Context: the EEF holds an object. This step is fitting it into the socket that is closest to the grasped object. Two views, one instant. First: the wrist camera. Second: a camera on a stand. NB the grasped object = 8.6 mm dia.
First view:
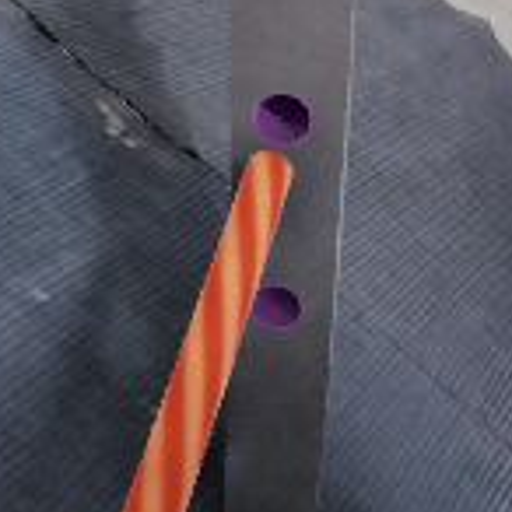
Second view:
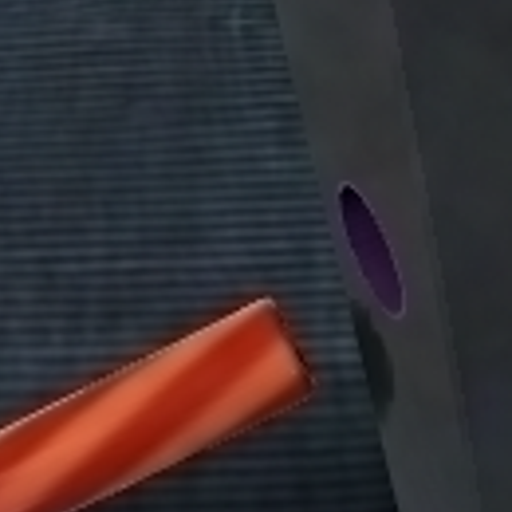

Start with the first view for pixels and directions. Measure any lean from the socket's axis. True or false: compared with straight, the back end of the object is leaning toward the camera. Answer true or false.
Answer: false
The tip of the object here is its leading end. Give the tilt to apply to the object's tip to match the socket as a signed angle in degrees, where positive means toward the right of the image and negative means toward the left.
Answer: -5°
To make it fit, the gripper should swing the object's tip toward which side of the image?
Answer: Left
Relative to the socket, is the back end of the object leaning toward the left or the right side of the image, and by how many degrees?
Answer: Toward the left side, 5 degrees
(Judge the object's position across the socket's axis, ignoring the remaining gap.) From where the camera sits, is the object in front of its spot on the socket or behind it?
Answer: behind
